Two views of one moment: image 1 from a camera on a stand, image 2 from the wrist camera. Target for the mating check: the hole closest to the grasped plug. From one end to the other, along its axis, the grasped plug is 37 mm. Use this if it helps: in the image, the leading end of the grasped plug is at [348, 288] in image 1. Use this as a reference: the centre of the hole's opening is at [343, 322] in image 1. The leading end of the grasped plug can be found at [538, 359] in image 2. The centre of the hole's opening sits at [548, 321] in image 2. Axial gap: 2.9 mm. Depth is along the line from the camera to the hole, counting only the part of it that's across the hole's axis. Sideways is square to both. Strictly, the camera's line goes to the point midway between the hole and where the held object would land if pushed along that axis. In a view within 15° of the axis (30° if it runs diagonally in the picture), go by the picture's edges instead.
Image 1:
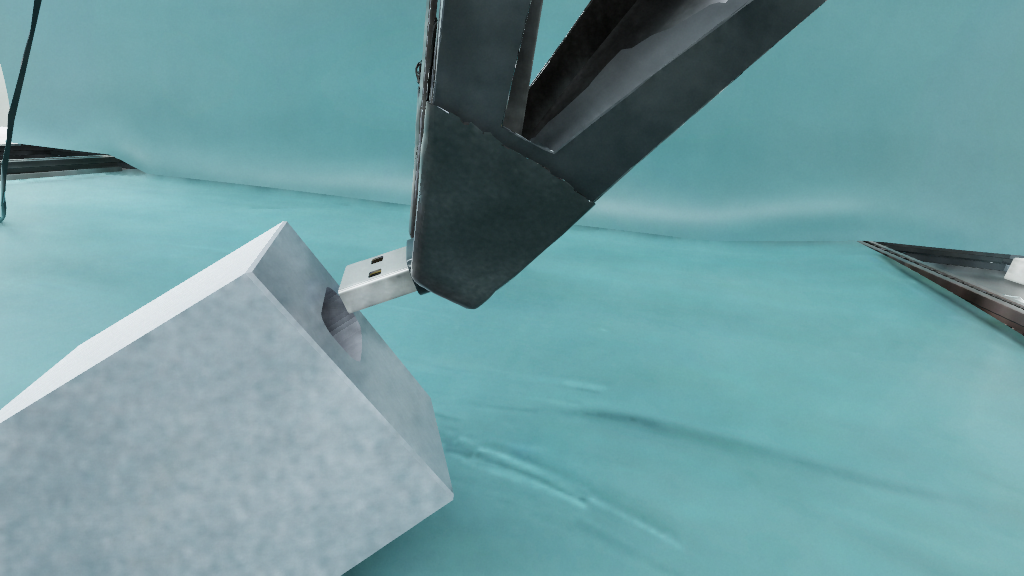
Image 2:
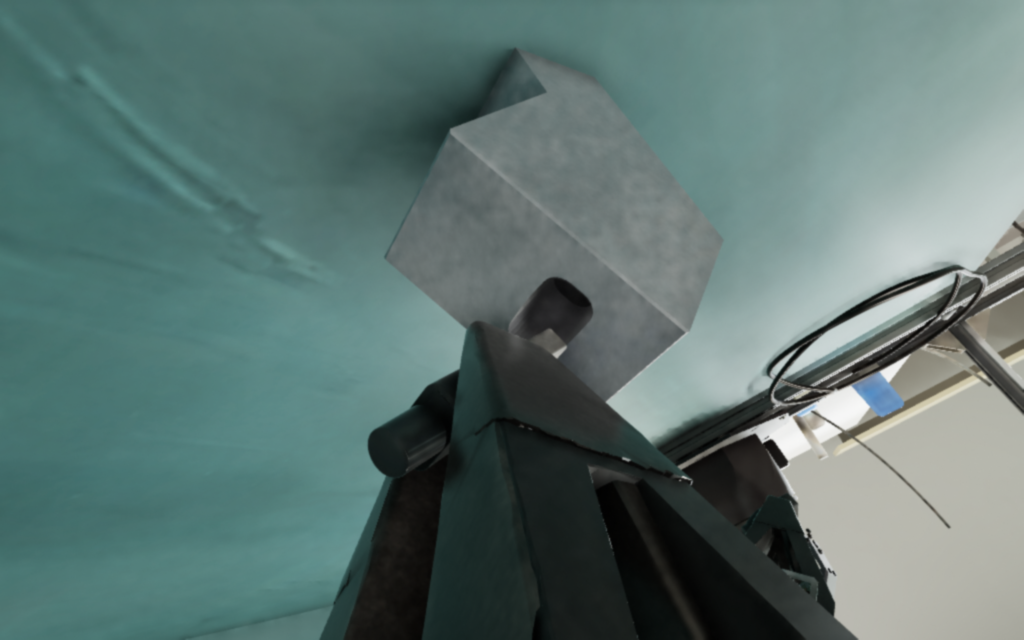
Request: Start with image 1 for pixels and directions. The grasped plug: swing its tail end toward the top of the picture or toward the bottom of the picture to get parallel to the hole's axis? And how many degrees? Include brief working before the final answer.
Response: Leading end at [348, 288]
10 mm back along its center line: [402, 270]
If it were straight, that would be at [396, 257]
The difference has a component of 13.6 px toward the bottom of the picture
At about 5.76 px/mm, that's 13.6 / 5.76 = 2.4 mm
Its tail end leans asin(2.4 / 10) = 14° that way, so its leading end points toward the top of the picture
So: Up, 14°
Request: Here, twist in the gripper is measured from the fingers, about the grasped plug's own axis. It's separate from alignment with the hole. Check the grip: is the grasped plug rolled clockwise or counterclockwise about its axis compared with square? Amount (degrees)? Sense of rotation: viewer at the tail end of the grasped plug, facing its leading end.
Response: Counterclockwise, 1°
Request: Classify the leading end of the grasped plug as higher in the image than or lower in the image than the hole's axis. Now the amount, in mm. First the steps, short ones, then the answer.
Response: Leading end at [348, 288], hole at [343, 322]
Gap along the axis ≈ 2.9 mm
Pushed straight in, it lands at [333, 297]
Its miss has a component of 26.4 px toward the top of the picture
Scale that way ≈ 5.95 px/mm
Offset = 26.4 / 5.95 = 4.4 mm
So: Higher, 4.4 mm
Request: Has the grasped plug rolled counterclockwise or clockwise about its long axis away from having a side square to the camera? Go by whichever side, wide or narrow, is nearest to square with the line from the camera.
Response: Counterclockwise
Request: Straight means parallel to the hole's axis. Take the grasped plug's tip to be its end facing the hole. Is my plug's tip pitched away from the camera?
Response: Yes.
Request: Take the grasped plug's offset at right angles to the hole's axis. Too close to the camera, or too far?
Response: Too far.
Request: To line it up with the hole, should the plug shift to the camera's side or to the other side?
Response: the camera's side
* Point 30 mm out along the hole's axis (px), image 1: [494, 227]
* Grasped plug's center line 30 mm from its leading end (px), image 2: [424, 430]
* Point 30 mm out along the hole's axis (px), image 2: [459, 430]
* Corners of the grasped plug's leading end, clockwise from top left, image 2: [549, 326], [568, 346], [528, 389], [511, 371]
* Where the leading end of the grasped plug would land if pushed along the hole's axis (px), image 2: [545, 350]
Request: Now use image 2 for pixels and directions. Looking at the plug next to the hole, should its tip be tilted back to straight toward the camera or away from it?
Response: Its tip should be tilted back toward the camera.
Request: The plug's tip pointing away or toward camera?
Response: away
